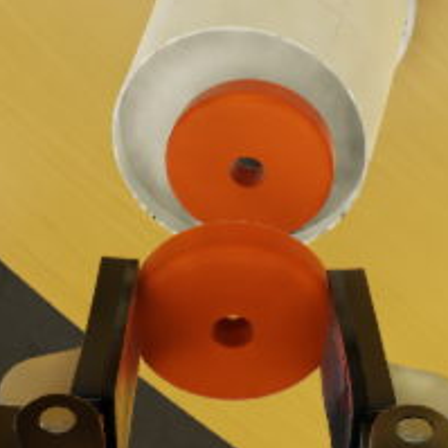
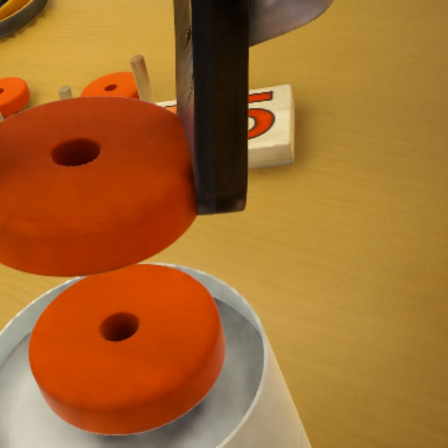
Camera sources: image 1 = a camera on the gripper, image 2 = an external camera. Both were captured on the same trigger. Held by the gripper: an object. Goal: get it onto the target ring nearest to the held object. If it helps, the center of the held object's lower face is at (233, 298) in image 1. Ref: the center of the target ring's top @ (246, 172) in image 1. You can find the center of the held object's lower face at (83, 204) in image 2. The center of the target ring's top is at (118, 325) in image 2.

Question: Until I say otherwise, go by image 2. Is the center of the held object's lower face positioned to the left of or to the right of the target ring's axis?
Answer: Right
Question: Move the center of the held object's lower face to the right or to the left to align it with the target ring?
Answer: Left
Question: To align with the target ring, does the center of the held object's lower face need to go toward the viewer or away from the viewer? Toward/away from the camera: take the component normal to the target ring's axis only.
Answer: Away
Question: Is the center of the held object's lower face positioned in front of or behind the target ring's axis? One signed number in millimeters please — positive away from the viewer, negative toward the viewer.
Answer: -8.0
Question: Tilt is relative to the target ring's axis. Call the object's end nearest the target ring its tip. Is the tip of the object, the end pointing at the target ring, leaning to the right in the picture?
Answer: No
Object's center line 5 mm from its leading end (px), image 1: (233, 315)
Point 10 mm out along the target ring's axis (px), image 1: (240, 196)
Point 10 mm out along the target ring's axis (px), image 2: (104, 287)
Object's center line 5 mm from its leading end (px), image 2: (79, 178)
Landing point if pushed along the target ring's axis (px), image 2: (136, 351)
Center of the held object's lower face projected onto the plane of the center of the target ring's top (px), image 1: (257, 203)
